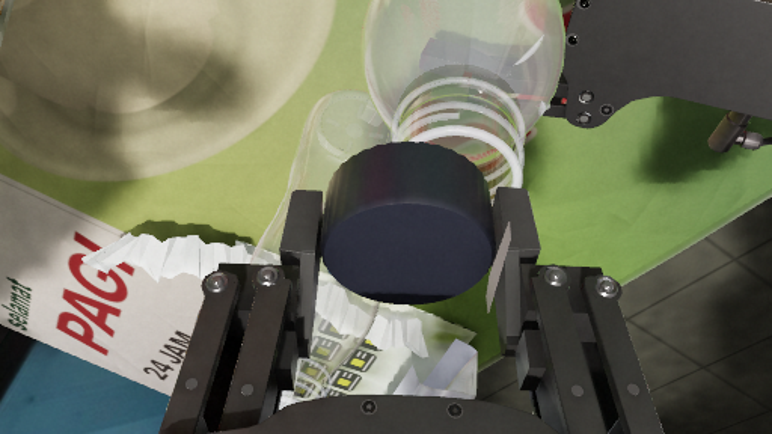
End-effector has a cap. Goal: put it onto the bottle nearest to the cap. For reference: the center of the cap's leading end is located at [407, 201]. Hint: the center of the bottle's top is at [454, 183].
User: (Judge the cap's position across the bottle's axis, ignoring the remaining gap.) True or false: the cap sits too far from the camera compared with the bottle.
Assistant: True
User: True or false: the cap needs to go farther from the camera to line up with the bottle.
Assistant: False
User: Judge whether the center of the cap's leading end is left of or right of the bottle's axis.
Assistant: Left
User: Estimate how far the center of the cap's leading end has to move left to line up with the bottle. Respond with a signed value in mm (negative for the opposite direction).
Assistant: -11.3
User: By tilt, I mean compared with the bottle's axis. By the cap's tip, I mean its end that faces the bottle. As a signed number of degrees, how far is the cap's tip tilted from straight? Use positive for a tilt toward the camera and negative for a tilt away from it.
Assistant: +6°
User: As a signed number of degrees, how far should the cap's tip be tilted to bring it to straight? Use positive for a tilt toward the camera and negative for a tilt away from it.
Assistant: -6°
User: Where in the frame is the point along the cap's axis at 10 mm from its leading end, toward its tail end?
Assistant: [407, 232]
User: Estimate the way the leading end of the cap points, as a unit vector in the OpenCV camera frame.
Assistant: [0.02, -0.76, 0.65]
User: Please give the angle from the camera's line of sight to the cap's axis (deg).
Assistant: 48
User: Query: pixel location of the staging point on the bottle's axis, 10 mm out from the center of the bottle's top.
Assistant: [453, 210]
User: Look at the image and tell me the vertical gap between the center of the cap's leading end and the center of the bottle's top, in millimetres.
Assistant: 7.5
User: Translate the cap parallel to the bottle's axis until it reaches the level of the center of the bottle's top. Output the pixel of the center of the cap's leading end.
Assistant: [410, 182]
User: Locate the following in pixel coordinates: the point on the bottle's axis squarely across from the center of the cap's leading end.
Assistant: [453, 203]
